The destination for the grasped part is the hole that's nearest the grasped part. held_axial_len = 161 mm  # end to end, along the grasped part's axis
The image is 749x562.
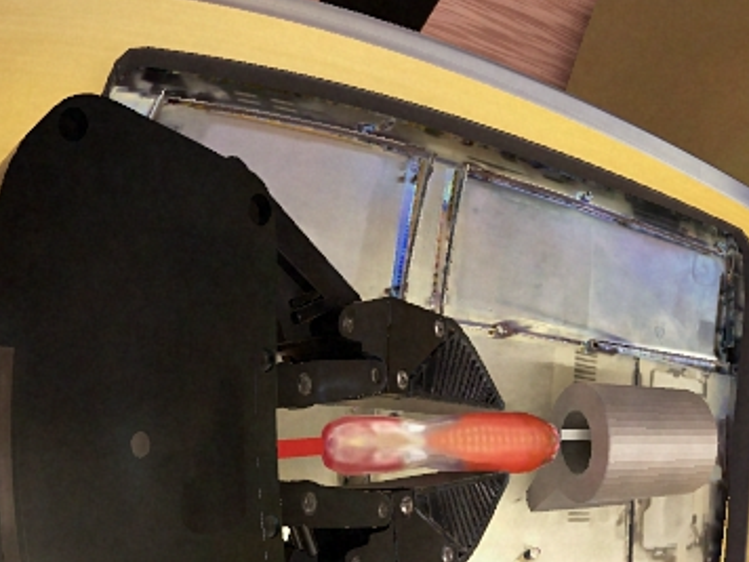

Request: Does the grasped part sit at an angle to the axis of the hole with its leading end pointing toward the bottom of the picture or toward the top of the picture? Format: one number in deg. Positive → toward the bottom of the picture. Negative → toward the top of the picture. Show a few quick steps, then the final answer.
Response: Leading end at (553, 441)
50 mm back along its center line: (431, 444)
If it were straight, that would be at (431, 442)
The difference has a component of 1.7 px toward the bottom of the picture
At about 2.85 px/mm, that's 1.7 / 2.85 = 0.6 mm
Its tail end leans asin(0.6 / 50) = 1° that way, so its leading end points toward the top of the picture
Answer: -1

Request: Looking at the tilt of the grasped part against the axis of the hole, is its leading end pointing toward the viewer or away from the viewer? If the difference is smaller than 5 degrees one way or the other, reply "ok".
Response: ok

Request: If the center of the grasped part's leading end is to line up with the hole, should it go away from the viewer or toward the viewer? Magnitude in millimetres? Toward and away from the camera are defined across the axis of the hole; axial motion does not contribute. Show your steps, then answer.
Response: Leading end at (553, 441), hole at (575, 442)
Gap along the axis ≈ 5.5 mm
Pushed straight in, it lands at (565, 441)
Its miss has a component of 10.4 px away from the viewer
Scale that way ≈ 1.3 px/mm
Offset = 10.4 / 1.3 = 8.0 mm
Answer: Toward, 8.0 mm

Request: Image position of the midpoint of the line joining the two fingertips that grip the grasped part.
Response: (472, 441)

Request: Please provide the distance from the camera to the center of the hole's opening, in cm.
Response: 22.6 cm

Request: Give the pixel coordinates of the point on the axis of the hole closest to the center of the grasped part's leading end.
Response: (563, 442)
